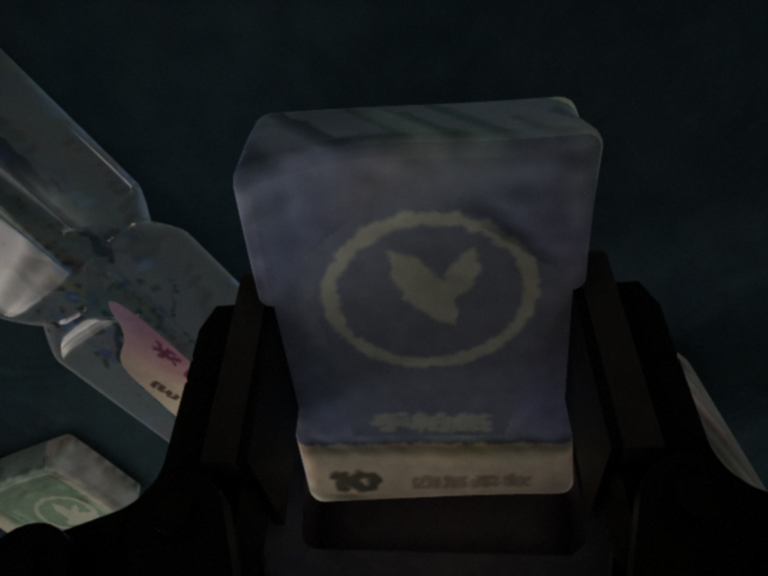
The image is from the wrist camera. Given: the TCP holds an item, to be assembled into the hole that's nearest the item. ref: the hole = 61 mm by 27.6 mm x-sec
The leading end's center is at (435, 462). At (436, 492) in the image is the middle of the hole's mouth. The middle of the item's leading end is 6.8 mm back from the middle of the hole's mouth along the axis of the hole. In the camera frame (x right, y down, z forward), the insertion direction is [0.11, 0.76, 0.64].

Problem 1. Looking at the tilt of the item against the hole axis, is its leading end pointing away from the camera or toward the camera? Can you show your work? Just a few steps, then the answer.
Leading end at (435, 462)
50 mm back along its center line: (419, 264)
If it were straight, that would be at (417, 283)
The difference has a component of 20.6 px away from the camera
At about 3.71 px/mm, that's 20.6 / 3.71 = 5.6 mm
Its tail end leans asin(5.6 / 50) = 6° that way, so its leading end points toward the camera
=> toward
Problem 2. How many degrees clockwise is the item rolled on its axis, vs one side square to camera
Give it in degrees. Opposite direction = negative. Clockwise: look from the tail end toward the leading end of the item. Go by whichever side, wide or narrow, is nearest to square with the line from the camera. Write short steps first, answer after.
Across its leading end, its midline runs from (313, 465) to (562, 458)
Square to the camera, that would run from (312, 470) to (560, 453)
So it's rolled about 3° clockwise
=> +3
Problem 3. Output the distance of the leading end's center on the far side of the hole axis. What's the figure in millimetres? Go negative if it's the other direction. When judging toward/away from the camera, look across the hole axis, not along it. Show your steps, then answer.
Leading end at (435, 462), hole at (436, 492)
Gap along the axis ≈ 6.8 mm
Pushed straight in, it lands at (437, 479)
Its miss has a component of 12.7 px away from the camera
Scale that way ≈ 4.01 px/mm
Offset = 12.7 / 4.01 = 3.2 mm
=> +3.2
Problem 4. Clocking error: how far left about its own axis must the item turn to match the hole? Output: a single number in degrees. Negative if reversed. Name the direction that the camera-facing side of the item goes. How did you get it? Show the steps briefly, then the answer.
Across its leading end, its midline runs from (313, 465) to (562, 458)
Matched to the hole, that would run from (313, 462) to (562, 461)
So it's rolled about 2° right
=> +2
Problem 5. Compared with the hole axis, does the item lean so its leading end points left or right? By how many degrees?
1 degree left
